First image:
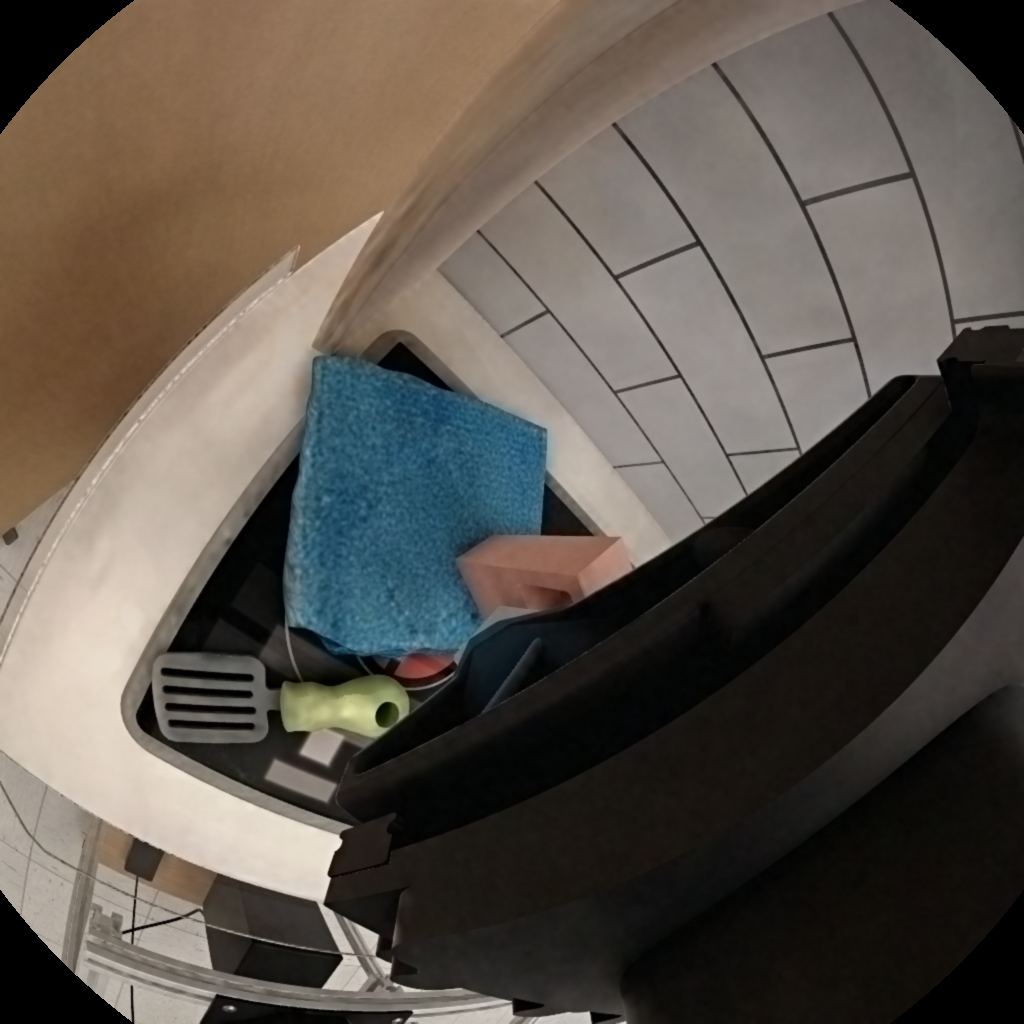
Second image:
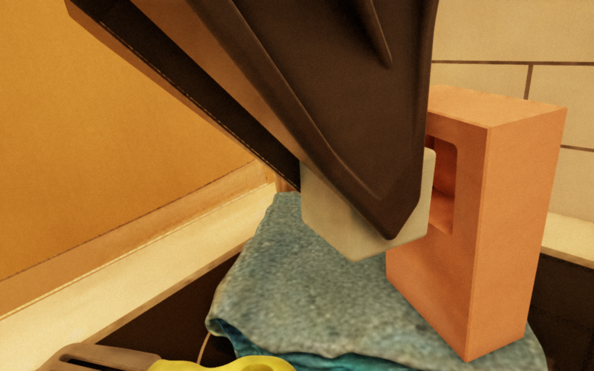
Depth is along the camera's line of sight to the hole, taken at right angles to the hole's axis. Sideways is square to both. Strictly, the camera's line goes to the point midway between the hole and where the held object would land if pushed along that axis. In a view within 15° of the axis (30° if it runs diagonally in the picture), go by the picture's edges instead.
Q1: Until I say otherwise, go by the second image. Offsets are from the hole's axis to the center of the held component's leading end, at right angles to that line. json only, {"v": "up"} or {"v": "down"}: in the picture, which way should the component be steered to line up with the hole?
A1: {"v": "down"}

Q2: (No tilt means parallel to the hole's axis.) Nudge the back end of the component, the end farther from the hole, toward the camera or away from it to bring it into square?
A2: Away from it
